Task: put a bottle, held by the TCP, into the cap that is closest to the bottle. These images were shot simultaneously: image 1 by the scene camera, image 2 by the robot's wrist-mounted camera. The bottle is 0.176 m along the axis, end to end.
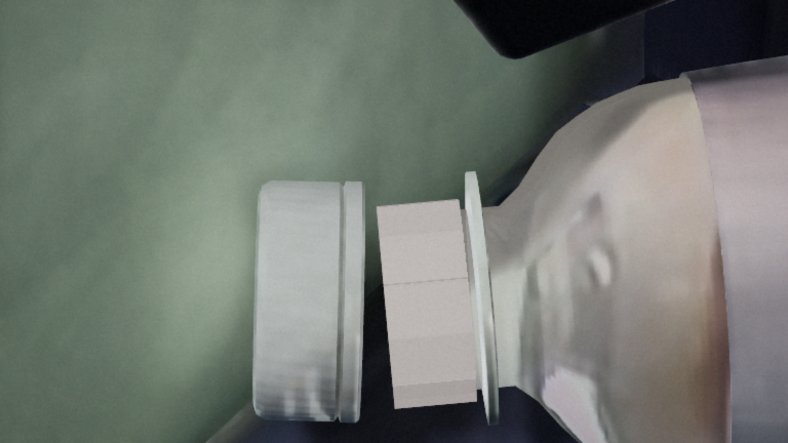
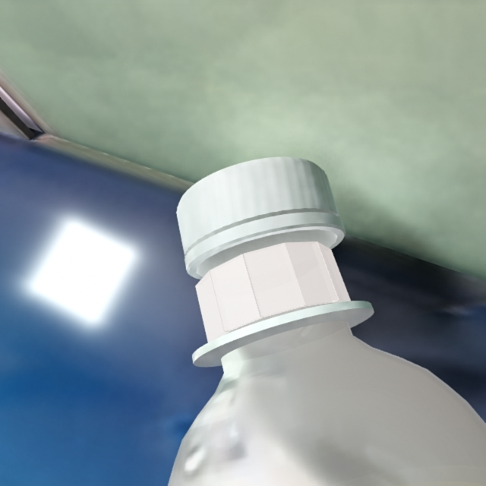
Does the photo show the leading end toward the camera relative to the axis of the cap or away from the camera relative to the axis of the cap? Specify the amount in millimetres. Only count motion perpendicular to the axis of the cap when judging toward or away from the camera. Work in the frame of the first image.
toward, 2 mm
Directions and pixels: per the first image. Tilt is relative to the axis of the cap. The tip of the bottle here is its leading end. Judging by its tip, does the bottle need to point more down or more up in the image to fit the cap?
up
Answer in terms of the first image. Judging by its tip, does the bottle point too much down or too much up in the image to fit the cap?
down
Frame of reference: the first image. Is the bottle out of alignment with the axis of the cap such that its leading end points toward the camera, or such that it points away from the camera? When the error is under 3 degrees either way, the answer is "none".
none
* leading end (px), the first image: (385, 306)
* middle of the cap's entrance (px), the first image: (361, 301)
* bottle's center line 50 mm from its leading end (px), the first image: (695, 278)
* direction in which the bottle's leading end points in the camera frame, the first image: [-1.00, 0.09, 0.00]
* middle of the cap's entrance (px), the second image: (267, 257)
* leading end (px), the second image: (263, 273)
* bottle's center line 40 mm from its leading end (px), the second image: (319, 457)
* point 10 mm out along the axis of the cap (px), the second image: (277, 297)
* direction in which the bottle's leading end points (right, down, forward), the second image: [-0.26, -0.89, 0.39]
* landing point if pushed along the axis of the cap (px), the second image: (260, 258)
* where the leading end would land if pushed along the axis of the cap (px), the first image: (361, 306)
